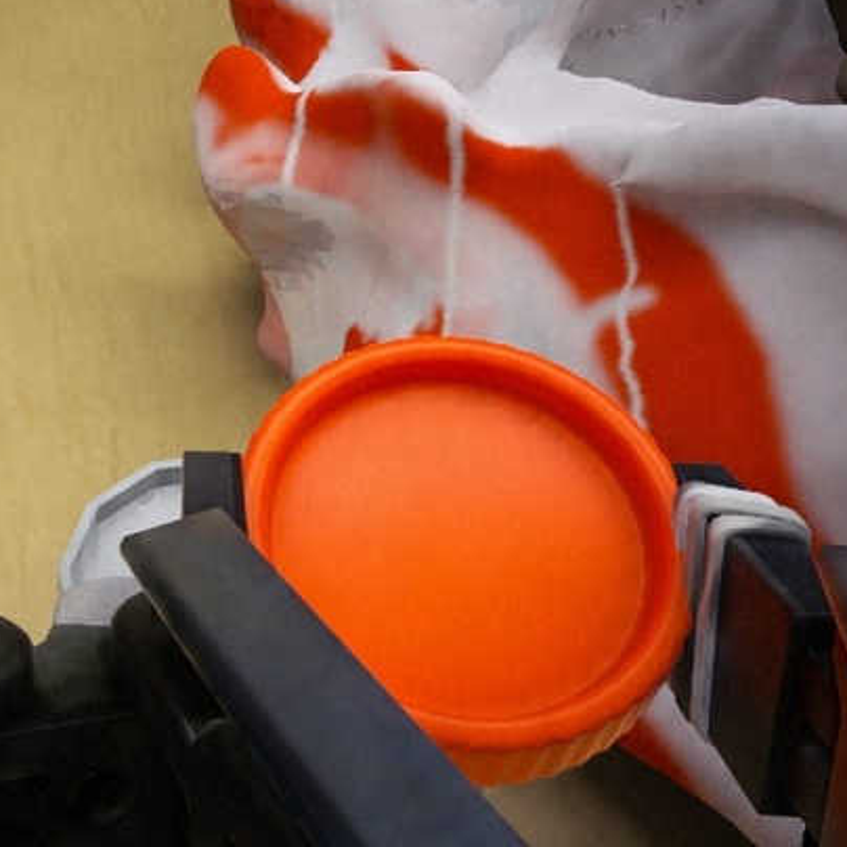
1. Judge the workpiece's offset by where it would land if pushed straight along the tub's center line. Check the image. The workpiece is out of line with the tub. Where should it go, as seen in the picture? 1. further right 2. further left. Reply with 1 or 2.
2
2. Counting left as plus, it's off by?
-24.1 mm
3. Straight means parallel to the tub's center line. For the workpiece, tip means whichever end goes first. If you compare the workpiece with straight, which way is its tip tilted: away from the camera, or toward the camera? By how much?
Away from the camera, 12 degrees
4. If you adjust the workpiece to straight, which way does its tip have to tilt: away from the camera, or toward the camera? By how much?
Toward the camera, 12 degrees
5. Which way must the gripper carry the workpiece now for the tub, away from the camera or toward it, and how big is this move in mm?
Away from the camera, 4.9 mm.
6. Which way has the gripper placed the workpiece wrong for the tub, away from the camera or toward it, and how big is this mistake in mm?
Toward the camera, 4.9 mm.
